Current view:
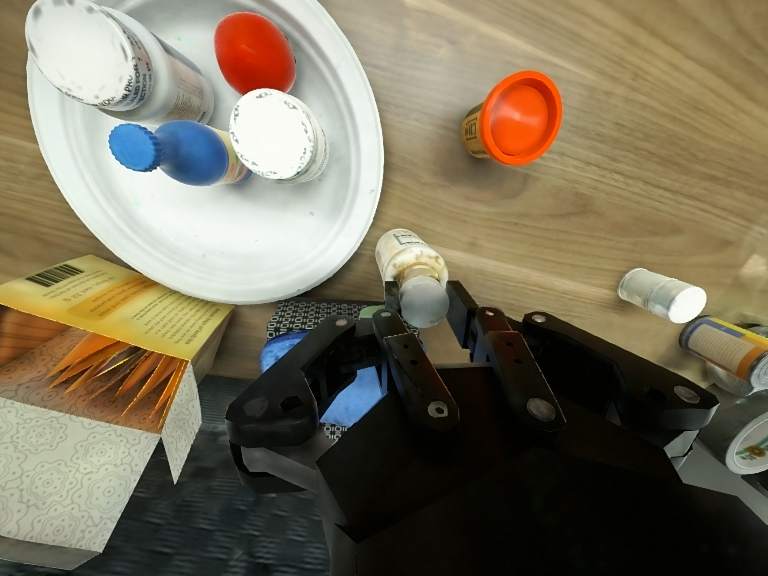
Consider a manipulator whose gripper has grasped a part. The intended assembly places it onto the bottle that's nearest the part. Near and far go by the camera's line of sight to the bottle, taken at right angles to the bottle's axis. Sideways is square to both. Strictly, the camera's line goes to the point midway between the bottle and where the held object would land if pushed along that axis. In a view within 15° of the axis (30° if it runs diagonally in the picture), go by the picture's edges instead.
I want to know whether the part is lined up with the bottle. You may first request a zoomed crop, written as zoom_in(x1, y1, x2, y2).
zoom_in(380, 230, 480, 330)
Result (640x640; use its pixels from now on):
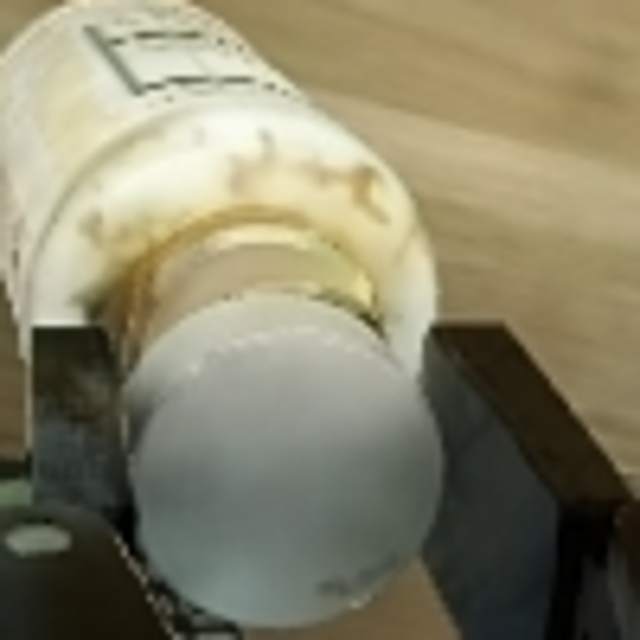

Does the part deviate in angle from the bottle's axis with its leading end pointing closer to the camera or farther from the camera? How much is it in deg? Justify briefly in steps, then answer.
Leading end at (263, 441)
10 mm back along its center line: (284, 481)
If it were straight, that would be at (290, 488)
The difference has a component of 9.4 px closer to the camera
At about 10.58 px/mm, that's 9.4 / 10.58 = 0.9 mm
Its rear end leans asin(0.9 / 10) = 5° that way, so its leading end points farther from the camera
=> farther, 5 deg
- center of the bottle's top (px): (282, 393)
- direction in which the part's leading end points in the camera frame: [-0.06, -0.30, 0.95]
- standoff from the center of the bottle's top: 4.3 mm
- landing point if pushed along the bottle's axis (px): (252, 422)
